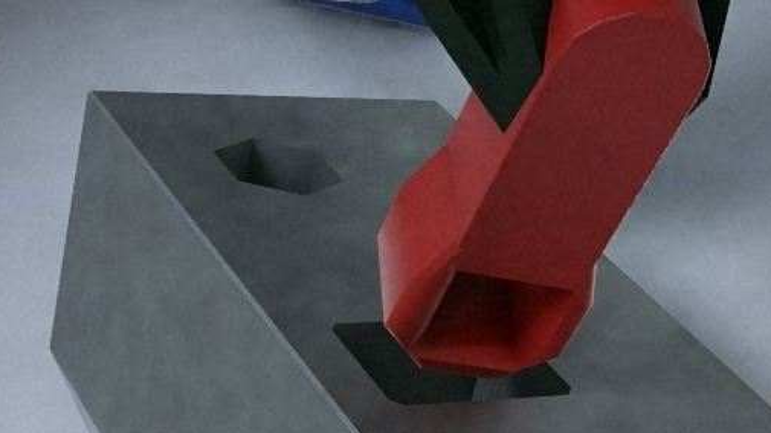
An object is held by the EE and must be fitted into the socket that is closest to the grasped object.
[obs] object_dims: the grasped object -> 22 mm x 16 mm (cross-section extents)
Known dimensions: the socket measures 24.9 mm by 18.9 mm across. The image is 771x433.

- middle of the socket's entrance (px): (451, 358)
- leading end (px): (451, 328)
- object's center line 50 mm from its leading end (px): (616, 26)
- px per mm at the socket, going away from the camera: 3.8
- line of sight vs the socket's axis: 63 degrees
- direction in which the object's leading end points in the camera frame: [-0.34, 0.61, 0.71]
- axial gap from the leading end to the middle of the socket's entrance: 3.1 mm
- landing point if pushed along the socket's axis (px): (445, 350)

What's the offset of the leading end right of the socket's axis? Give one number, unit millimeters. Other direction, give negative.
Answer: -0.9

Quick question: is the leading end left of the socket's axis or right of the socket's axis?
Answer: left

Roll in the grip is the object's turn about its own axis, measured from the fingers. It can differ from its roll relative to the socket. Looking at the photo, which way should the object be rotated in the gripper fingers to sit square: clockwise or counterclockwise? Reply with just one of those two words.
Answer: counterclockwise

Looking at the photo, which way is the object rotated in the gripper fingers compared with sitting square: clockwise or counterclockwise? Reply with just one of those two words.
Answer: clockwise

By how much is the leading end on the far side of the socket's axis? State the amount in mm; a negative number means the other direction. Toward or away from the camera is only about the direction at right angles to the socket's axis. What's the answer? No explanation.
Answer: 1.8

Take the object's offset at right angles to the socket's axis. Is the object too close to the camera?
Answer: No.

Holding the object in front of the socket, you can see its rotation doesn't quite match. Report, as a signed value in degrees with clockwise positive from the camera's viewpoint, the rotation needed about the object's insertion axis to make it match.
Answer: -16 degrees

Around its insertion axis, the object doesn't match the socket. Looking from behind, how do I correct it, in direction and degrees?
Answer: Counter-clockwise by 16°

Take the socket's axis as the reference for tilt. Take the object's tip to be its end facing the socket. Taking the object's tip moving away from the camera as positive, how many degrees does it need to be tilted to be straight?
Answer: -20°

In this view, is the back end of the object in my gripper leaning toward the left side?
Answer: No

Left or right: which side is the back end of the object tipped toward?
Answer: Right
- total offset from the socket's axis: 2.0 mm
